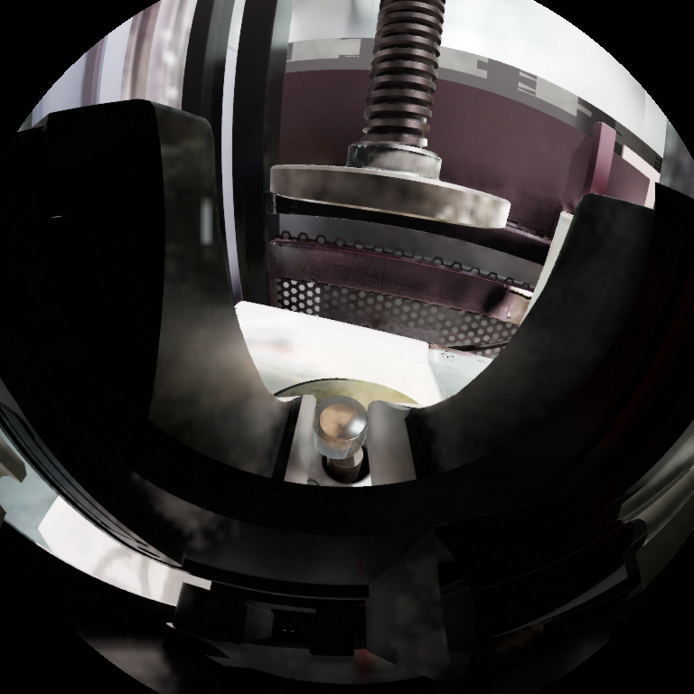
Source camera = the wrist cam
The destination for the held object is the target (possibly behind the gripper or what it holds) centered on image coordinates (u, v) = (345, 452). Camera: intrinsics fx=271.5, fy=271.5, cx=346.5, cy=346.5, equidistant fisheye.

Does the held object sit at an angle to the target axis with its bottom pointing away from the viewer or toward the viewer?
away

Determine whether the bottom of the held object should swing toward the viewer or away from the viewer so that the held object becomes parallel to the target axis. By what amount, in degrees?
toward, 5 deg
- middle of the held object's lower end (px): (337, 435)
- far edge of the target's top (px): (347, 437)
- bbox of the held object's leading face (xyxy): [311, 414, 363, 459]
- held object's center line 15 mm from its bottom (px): (340, 419)
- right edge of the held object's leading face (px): (363, 439)
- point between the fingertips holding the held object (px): (341, 396)
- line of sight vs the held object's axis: 28 deg
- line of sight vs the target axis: 30 deg
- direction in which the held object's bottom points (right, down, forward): [-0.09, 0.73, 0.68]
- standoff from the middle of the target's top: 15 mm
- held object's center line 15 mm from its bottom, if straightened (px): (339, 417)
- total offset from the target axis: 5 mm
